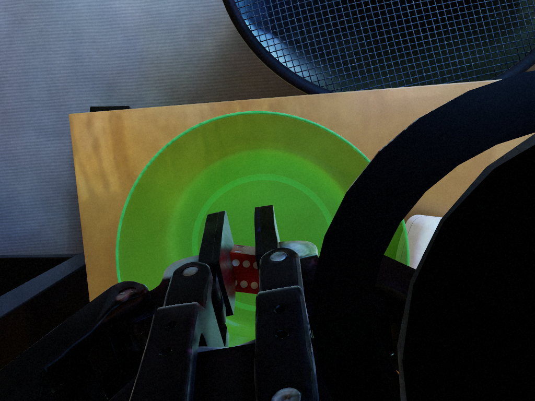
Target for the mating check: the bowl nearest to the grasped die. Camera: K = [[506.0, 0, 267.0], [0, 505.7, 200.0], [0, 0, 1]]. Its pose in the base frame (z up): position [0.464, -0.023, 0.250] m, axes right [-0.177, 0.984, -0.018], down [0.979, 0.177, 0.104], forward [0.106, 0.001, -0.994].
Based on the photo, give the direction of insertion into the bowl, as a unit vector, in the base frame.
[0.00, 0.00, -1.00]
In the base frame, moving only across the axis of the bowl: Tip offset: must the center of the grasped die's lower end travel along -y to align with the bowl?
no
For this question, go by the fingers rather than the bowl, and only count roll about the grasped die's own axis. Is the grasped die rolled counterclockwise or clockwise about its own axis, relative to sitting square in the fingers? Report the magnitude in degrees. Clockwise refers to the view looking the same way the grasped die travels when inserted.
17.3 degrees clockwise
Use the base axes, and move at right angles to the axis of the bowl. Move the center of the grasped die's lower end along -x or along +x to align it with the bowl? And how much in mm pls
0.6 mm -x
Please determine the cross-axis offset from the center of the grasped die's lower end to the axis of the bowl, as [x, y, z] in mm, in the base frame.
[-0.6, 5.2, 0.0]
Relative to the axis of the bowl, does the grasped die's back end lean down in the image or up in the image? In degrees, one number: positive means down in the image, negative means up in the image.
+2.0
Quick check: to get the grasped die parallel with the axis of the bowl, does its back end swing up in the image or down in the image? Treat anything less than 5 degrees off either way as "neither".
neither
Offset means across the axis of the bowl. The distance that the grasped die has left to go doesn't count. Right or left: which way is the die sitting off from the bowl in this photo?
left
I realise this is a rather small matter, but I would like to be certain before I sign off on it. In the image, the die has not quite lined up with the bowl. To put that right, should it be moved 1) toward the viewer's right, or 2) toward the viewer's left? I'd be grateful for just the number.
1
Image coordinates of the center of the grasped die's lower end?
(247, 263)
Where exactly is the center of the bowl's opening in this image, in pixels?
(261, 260)
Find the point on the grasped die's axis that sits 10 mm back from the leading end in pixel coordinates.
(245, 270)
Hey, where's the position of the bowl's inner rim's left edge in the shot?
(115, 260)
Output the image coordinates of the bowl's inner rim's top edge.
(261, 112)
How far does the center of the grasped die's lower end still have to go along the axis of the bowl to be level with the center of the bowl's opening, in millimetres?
Can't tell exactly when looking along the axis: roughly 0 to 11 mm. A side view would settle it.
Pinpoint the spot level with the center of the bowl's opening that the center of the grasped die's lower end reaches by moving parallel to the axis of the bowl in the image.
(248, 259)
